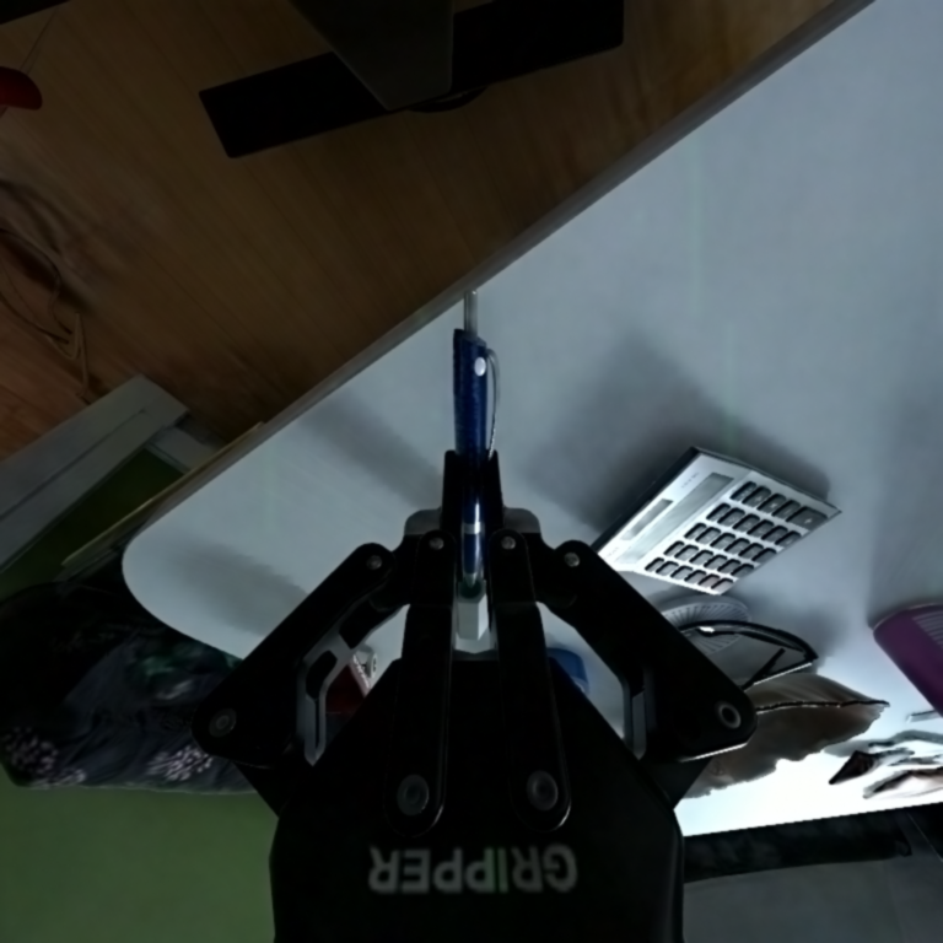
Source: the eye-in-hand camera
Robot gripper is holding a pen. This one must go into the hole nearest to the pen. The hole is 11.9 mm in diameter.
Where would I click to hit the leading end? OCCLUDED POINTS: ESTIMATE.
[470, 585]

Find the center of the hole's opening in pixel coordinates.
[469, 587]

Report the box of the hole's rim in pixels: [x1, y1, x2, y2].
[458, 578, 480, 597]

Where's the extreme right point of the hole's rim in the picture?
[481, 587]

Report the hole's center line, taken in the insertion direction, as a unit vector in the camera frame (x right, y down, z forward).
[0.01, 0.78, 0.62]

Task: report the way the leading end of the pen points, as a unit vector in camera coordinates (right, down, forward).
[0.00, 0.78, 0.62]

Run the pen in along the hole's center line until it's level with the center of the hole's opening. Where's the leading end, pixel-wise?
[470, 588]
